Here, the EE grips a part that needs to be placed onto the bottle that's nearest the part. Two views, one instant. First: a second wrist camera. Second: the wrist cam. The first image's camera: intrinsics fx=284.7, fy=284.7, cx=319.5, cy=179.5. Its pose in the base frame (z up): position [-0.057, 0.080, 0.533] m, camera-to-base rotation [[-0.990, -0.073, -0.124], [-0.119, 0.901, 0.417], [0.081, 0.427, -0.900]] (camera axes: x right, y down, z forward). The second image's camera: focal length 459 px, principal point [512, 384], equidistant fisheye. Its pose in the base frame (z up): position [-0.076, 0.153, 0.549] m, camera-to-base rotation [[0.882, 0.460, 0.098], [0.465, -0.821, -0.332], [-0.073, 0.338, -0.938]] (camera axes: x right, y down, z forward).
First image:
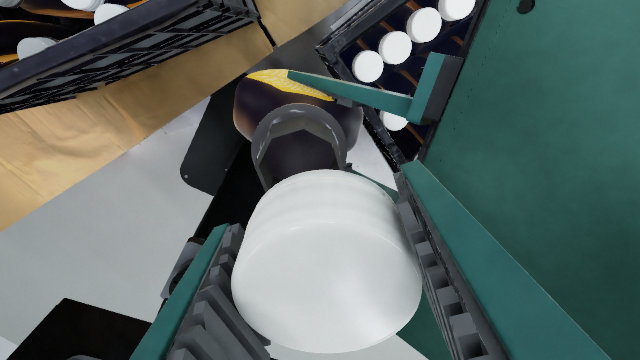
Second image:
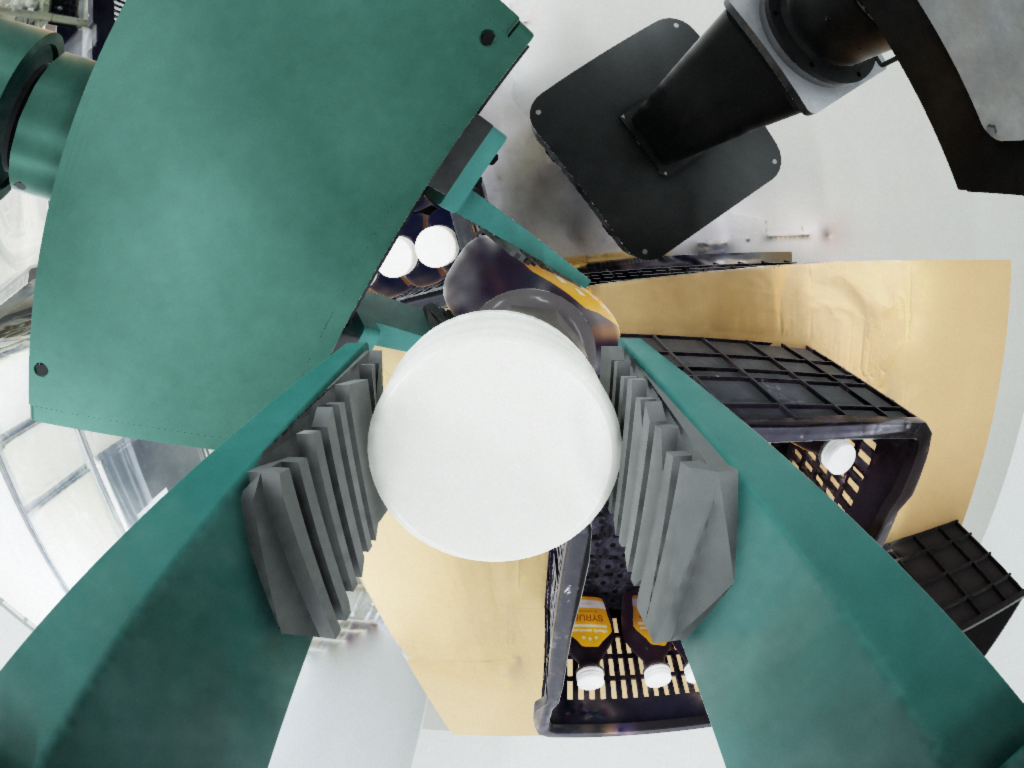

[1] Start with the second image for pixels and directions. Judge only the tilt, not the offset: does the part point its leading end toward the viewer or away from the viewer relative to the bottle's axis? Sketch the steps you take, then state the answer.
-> Leading end at [494, 413]
10 mm back along its center line: [494, 438]
If it were straight, that would be at [487, 439]
The difference has a component of 2.0 px toward the viewer
At about 5.71 px/mm, that's 2.0 / 5.71 = 0.4 mm
Its rear end leans asin(0.4 / 10) = 2° that way, so its leading end points away from the viewer
Final answer: away
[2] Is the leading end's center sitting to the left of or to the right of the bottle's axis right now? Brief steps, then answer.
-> Leading end at [494, 413], bottle at [527, 376]
Gap along the axis ≈ 34.8 mm
Pushed straight on, it lands at [509, 357]
Its miss has a component of 20.6 px to the left
Scale that way ≈ 4.04 px/mm
Offset = 20.6 / 4.04 = 5.1 mm
Final answer: left
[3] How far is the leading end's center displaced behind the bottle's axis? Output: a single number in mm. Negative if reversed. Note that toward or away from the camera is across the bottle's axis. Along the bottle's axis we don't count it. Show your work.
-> The second image: leading end at [494, 413], bottle at [527, 376]
The first image: leading end at [325, 235], bottle at [299, 169]
Let g be the gap along the axis, d the offset away from the second image's camera, and s the offset to the right in the second image
s ≈ -5.1 mm
In the second image it looks 7.2 mm out along the axis: 0.33 g + 0.94 d + 0.06 s = 7.2
In the first image it looks 16.5 mm out along the axis: 0.39 g - 0.9 d + 0.16 s = 16.5
Solving: g = 34.7 mm, d = -4.2 mm
Final answer: -4.2
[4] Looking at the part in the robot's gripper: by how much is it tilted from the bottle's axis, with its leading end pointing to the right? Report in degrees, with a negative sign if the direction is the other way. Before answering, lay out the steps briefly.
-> Leading end at [494, 413]
10 mm back along its center line: [494, 438]
If it were straight, that would be at [487, 439]
The difference has a component of 6.8 px to the right
At about 6.45 px/mm, that's 6.8 / 6.45 = 1.1 mm
Its rear end leans asin(1.1 / 10) = 6° that way, so its leading end points to the left
Final answer: -6
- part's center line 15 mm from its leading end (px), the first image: [326, 284]
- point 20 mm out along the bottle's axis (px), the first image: [300, 197]
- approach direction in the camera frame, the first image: [-0.08, -0.43, 0.90]
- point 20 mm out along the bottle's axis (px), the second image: [523, 407]
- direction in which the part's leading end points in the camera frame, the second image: [-0.04, -0.32, 0.95]
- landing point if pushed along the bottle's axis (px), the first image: [316, 176]
